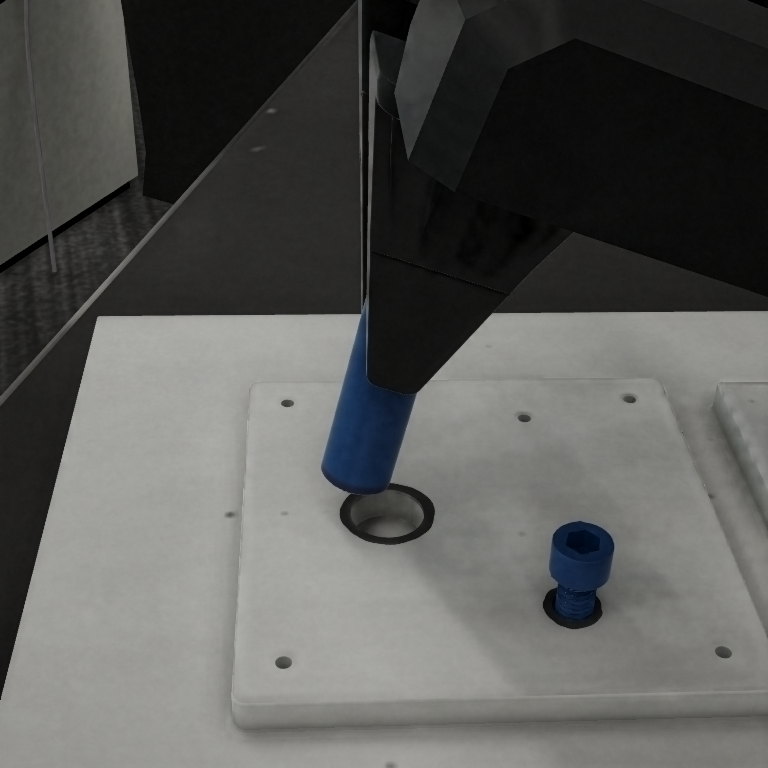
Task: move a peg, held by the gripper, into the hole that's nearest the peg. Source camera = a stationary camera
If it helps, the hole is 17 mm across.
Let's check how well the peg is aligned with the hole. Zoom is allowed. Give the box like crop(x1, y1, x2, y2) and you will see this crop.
crop(200, 320, 480, 600)
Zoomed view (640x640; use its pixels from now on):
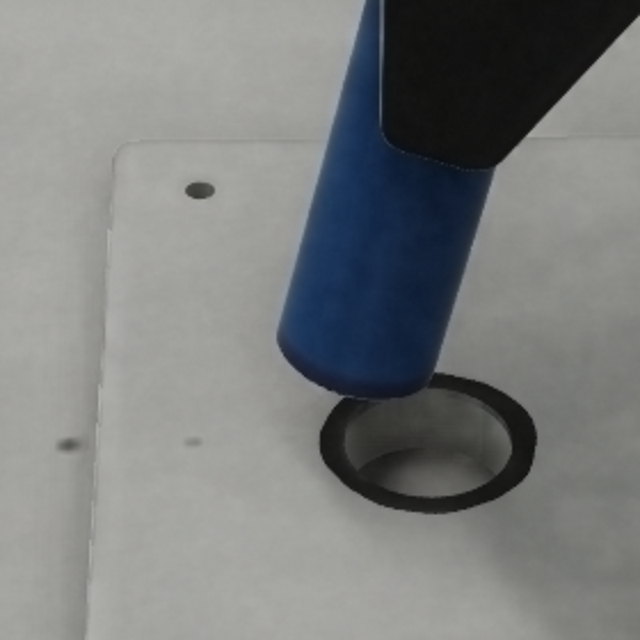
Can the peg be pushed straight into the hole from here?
Not yet. Swing the peg's upper end 13° left and 5° toward the camera, pivoting on its bottom. Shift the peg 8 mm right and 2 mm away from the camera. Then push it straight in.
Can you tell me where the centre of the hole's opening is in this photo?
(428, 441)
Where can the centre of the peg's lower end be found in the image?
(354, 354)
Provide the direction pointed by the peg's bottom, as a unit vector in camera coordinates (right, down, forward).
[-0.25, 0.84, 0.48]
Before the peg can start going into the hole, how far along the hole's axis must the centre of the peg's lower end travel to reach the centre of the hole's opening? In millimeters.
13 mm
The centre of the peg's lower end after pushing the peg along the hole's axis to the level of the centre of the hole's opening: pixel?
(353, 455)
